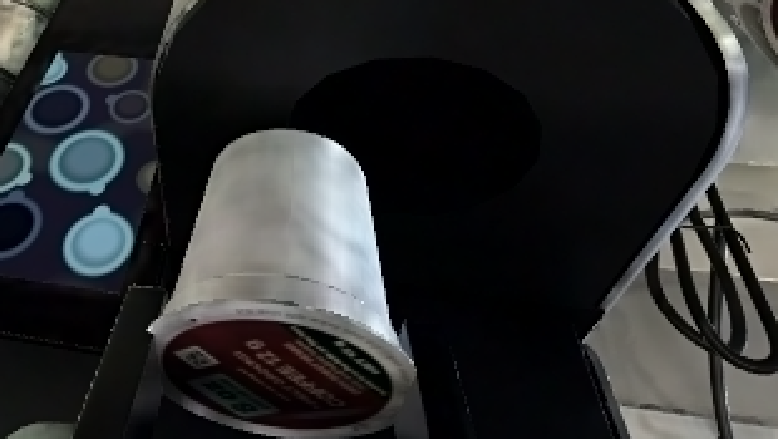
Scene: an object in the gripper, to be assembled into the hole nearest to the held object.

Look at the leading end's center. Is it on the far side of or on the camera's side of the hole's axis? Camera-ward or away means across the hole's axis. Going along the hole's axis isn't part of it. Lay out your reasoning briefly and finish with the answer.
Leading end at x=287, y=175, hole at x=407, y=143
Gap along the axis ≈ 4.4 mm
Pushed straight in, it lands at x=288, y=160
Its miss has a component of 21.5 px away from the camera
Scale that way ≈ 2.63 px/mm
Offset = 21.5 / 2.63 = 8.2 mm
Answer: Far side

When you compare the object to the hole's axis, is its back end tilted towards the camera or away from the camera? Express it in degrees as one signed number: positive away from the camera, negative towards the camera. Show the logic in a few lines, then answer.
If it were straight, the object would be seen about 55° from end-on
It's seen about 51° from end-on
Its back end leans 55 - 51 = 4° towards the camera, so its leading end points away from the camera
Answer: -4
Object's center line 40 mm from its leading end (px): x=276, y=350
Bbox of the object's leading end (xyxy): [215, 124, 363, 220]
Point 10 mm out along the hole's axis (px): x=411, y=181
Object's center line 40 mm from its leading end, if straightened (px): x=274, y=356
